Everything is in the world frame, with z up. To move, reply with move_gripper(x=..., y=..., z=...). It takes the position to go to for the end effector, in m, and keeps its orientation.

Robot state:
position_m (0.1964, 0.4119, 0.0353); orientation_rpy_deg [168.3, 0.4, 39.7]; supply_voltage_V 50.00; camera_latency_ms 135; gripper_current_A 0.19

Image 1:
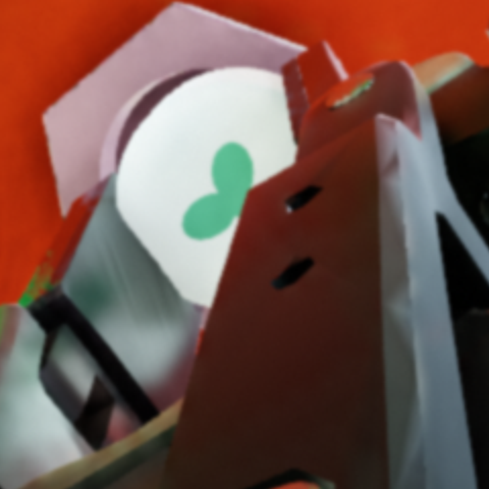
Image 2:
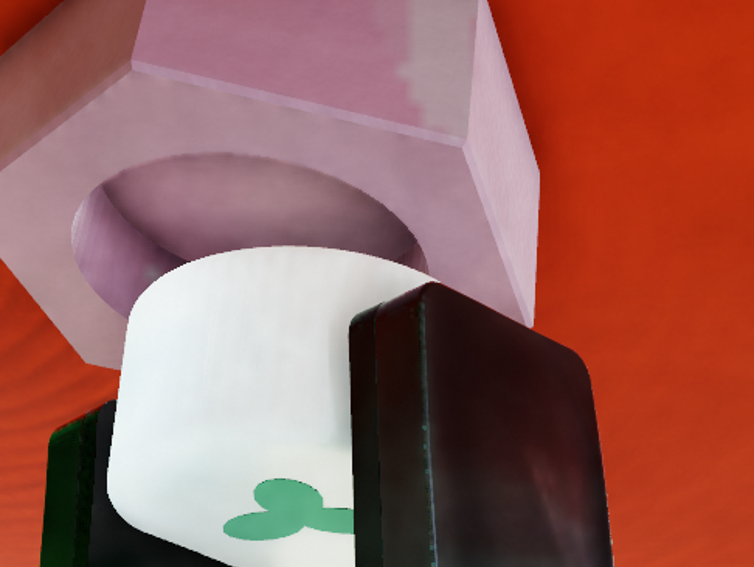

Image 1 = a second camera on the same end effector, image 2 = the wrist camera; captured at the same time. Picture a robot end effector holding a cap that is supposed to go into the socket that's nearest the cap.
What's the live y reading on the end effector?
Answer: 0.4119 m

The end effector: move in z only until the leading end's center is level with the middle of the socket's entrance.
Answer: move_gripper(x=0.1964, y=0.4119, z=0.0273)
